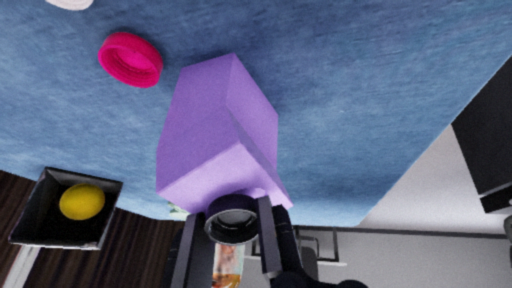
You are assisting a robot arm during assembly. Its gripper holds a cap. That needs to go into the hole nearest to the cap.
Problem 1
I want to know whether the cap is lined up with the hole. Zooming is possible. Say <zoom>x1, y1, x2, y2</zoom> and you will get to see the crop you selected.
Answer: <zoom>160, 128, 320, 288</zoom>
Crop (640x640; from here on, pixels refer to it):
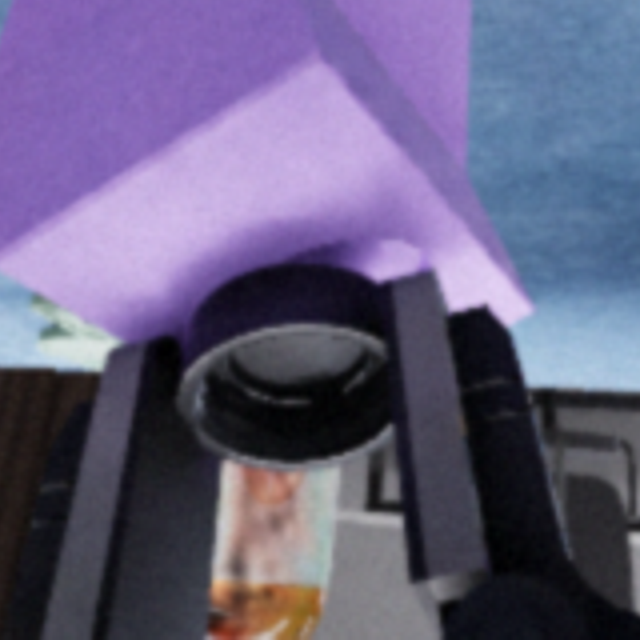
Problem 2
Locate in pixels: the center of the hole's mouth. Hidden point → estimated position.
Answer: (334, 311)
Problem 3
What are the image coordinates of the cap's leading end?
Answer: (298, 334)
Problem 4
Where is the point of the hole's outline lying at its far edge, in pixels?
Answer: (348, 366)
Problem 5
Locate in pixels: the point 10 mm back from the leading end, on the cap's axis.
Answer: (299, 401)
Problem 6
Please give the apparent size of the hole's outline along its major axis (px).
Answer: 222 px
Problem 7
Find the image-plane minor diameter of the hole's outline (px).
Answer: 122 px
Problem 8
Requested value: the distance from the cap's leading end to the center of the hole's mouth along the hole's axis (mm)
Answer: 3.3 mm
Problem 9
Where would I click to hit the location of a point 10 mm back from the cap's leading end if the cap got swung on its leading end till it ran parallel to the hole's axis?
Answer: (317, 402)
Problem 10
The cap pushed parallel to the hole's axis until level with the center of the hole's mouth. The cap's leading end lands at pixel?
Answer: (292, 313)
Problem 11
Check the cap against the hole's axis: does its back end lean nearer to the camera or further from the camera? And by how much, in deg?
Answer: Nearer, 8°
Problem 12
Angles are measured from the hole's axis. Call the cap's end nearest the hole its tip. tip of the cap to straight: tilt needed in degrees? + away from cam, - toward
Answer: -8°
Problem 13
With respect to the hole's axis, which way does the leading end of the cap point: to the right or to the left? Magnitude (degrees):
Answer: Right, 12°
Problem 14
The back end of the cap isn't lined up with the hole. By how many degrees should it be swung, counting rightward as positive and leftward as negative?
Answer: +12°
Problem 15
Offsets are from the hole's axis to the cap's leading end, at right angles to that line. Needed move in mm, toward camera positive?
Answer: -2.8 mm
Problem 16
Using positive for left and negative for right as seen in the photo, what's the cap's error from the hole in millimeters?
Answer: +5.4 mm
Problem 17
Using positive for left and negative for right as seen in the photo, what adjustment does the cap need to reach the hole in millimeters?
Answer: -5.4 mm
